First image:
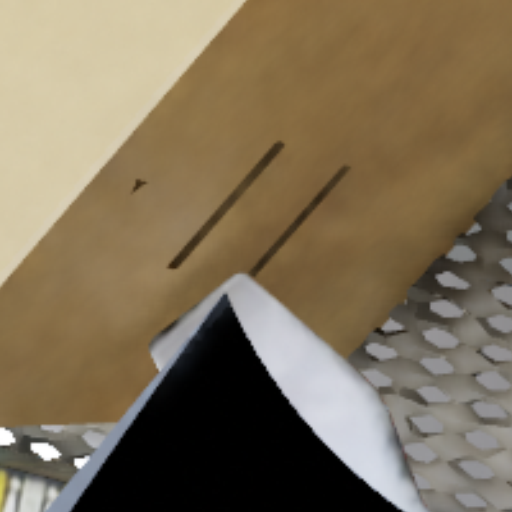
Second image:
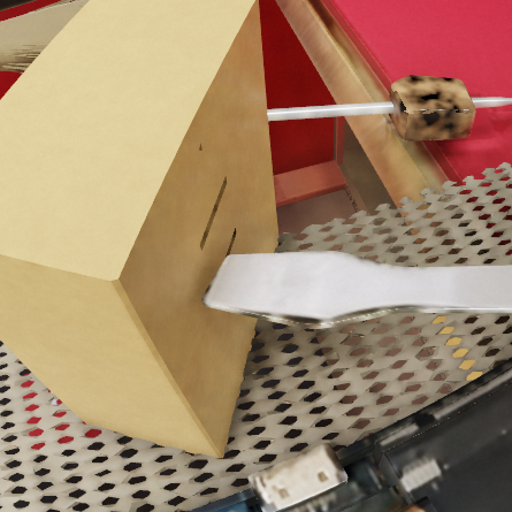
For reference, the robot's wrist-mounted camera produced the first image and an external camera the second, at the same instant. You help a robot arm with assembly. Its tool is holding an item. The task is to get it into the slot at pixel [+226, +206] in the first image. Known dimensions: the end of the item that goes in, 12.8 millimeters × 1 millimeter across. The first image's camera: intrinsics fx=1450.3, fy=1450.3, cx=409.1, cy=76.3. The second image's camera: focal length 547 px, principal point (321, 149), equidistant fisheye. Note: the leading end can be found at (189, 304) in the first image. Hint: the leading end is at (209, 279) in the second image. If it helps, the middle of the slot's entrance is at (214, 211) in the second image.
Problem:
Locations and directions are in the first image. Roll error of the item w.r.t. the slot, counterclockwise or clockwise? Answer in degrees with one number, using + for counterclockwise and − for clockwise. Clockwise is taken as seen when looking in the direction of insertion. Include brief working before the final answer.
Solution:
Across its leading end, its midline runs from (144, 348) to (233, 261)
Matched to the slot, that would run from (151, 350) to (227, 258)
So it's rolled about 12° clockwise
=> -12
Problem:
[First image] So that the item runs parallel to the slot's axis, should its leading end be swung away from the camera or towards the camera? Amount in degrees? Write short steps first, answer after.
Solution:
Leading end at (189, 304)
10 mm back along its center line: (260, 390)
If it were straight, that would be at (265, 394)
The difference has a component of 5.5 px towards the camera
At about 4.19 px/mm, that's 5.5 / 4.19 = 1.3 mm
Its rear end leans asin(1.3 / 10) = 7° that way, so its leading end points away from the camera
=> towards, 7°
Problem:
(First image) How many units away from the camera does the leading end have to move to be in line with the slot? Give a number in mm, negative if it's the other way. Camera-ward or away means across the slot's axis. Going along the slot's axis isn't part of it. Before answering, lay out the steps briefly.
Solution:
The first image: leading end at (189, 304), slot at (226, 206)
The second image: leading end at (209, 279), slot at (214, 211)
Let g be the gap along the axis, d the offset away from the first image's camera, and s the offset to the right in the first image
s ≈ -7.2 mm
In the first image it looks 4.0 mm out along the axis: 0.9 g + 0.43 d + 0.01 s = 4.0
In the second image it looks 9.6 mm across the axis (down is positive): 0.83 d - 0.56 s = 9.6
Solving: g = 1.3 mm, d = 6.7 mm
=> -6.7
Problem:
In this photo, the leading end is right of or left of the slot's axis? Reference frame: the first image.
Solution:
left
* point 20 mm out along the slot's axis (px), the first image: (393, 391)
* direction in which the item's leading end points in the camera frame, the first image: [-0.63, -0.58, 0.52]
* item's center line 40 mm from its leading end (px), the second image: (503, 287)
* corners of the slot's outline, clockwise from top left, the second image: (225, 174), (227, 182), (201, 251), (199, 244)
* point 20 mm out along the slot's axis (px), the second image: (351, 229)
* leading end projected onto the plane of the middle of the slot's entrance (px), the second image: (201, 278)
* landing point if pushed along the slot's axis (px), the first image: (179, 293)
